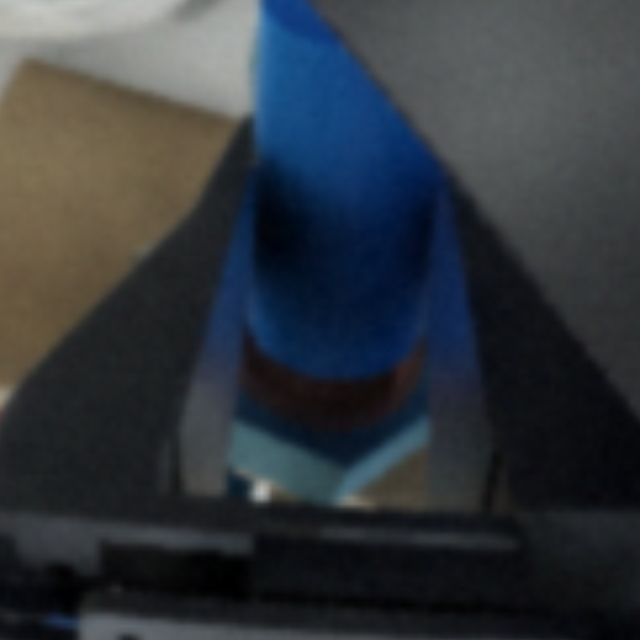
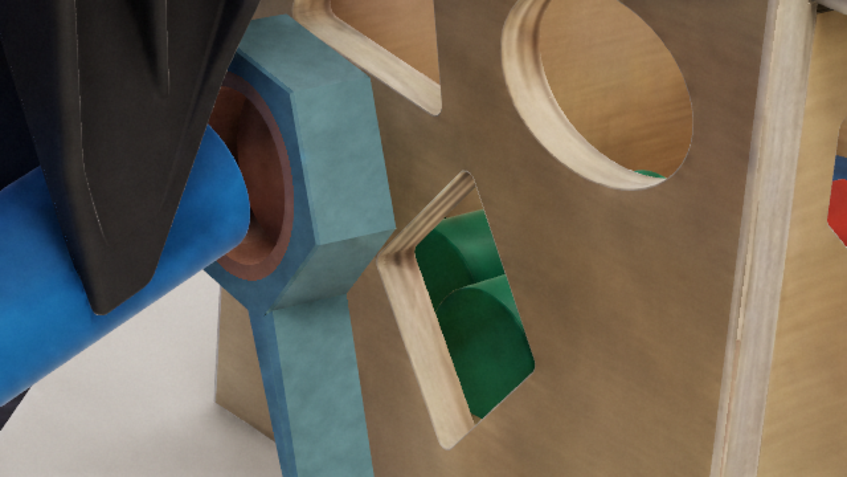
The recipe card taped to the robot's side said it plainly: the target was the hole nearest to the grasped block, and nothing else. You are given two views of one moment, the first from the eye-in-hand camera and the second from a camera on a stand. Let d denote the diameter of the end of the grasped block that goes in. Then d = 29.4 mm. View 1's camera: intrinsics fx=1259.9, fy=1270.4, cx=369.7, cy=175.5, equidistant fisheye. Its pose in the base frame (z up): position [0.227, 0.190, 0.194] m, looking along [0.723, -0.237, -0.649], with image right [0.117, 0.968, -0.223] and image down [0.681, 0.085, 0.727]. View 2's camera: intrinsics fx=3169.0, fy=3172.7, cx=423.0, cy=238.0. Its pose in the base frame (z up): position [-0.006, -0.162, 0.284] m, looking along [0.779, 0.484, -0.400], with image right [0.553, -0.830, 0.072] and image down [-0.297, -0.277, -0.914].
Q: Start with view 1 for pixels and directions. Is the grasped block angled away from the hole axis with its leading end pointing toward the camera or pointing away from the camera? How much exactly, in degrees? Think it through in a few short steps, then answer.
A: If it were straight, the grasped block would be seen about 34° from end-on
It's seen about 49° from end-on
Its back end leans 49 - 34 = 15° away from the camera, so its leading end points toward the camera
Answer: toward, 15°
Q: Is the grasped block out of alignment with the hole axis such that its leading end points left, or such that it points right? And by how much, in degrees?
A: right, 13°
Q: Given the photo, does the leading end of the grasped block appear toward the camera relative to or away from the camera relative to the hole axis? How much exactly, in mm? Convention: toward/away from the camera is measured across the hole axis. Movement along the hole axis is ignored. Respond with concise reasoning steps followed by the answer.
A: View 1: leading end at (335, 320), hole at (324, 337)
View 2: leading end at (190, 173), hole at (234, 175)
Let g be the gap along the axis, d the offset away from view 1's camera, and s the offset to the right in view 1
s ≈ 0.8 mm
In view 1 it looks 3.3 mm out along the axis: 0.54 g + 0.84 d = 3.3
In view 2 it looks 7.4 mm out along the axis: 0.86 g + 0.26 d + 0.44 s = 7.4
Solving: g = 8.7 mm, d = -1.7 mm
Answer: toward, 1.7 mm
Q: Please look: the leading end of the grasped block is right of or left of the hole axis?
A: right
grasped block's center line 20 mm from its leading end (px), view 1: (343, 225)
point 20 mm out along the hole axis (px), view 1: (348, 274)
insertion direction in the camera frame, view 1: [-0.23, 0.61, 0.76]
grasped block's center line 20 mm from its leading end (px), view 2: (105, 229)
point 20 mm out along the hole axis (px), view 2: (134, 196)
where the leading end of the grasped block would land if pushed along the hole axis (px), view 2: (233, 164)
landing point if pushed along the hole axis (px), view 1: (324, 346)
